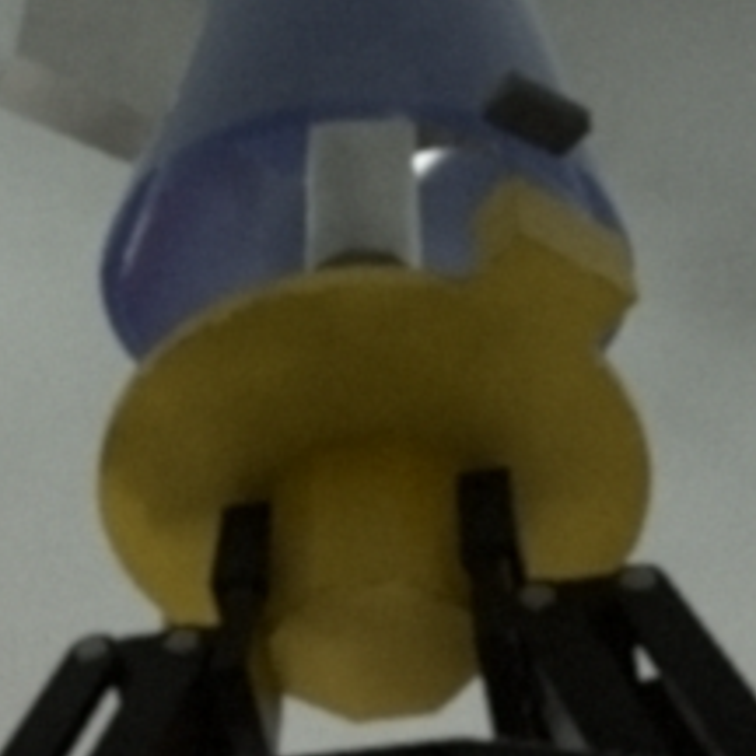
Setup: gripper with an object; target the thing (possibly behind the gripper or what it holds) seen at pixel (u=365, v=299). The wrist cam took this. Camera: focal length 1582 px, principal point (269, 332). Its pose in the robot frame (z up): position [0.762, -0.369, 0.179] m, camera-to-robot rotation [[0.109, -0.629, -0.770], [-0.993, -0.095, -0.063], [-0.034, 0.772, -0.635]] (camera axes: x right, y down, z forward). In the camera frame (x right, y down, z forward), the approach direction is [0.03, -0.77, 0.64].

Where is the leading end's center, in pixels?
(370, 439)
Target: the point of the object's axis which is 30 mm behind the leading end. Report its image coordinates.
(375, 614)
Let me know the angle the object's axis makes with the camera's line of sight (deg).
42°
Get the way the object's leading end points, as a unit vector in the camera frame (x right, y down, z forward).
[0.03, -0.62, 0.78]
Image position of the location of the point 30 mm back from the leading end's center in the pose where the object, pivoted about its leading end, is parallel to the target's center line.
(371, 644)
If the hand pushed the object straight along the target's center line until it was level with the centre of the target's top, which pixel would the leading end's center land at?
(369, 375)
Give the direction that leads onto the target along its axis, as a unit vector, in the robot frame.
[0.00, 0.00, -1.00]
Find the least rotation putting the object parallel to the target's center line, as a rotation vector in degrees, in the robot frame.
[1, -12, 0]
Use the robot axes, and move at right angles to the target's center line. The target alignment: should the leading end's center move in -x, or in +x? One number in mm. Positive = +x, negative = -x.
15.3
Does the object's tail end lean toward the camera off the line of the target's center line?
yes
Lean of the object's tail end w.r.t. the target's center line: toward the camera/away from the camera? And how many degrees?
toward, 12°
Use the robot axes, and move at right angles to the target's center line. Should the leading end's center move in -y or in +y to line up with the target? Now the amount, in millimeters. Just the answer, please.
+y, 3.0 mm
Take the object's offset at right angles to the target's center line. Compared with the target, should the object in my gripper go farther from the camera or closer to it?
It should go closer to the camera.
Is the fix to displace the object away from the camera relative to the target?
No
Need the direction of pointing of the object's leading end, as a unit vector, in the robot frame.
[-0.21, -0.02, -0.98]
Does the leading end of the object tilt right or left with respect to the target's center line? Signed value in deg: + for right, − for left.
-1
